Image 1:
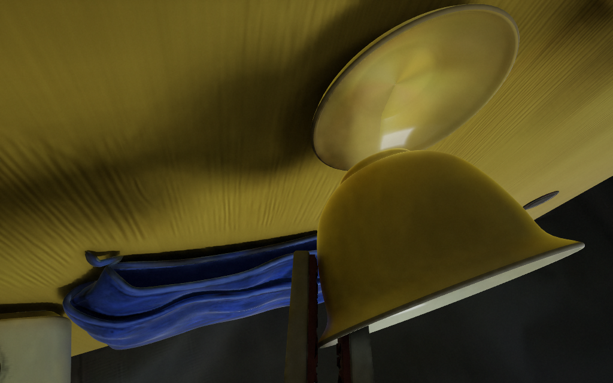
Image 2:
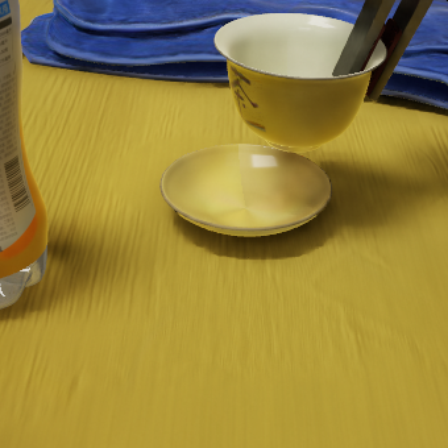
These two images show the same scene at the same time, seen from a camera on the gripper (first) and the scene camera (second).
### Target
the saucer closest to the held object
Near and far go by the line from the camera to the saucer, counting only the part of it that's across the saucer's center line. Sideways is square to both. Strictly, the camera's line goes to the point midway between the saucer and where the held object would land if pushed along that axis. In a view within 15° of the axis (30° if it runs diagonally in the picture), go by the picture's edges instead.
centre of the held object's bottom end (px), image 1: (376, 173)
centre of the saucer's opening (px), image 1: (411, 109)
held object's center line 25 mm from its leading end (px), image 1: (402, 225)
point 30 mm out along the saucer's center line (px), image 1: (444, 162)
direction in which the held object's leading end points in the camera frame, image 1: [-0.31, -0.84, 0.45]
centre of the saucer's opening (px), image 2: (246, 182)
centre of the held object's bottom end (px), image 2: (294, 138)
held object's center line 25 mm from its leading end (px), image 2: (297, 97)
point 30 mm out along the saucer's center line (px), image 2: (248, 134)
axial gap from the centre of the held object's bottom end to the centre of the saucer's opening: 23.6 mm
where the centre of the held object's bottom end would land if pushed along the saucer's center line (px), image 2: (291, 175)
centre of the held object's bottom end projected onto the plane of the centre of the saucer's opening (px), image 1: (354, 130)
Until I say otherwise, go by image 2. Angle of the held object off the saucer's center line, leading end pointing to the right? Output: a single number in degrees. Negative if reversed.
-1
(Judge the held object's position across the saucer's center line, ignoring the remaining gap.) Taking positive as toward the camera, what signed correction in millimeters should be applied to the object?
+11.1 mm
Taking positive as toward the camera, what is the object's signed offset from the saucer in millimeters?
-11.1 mm
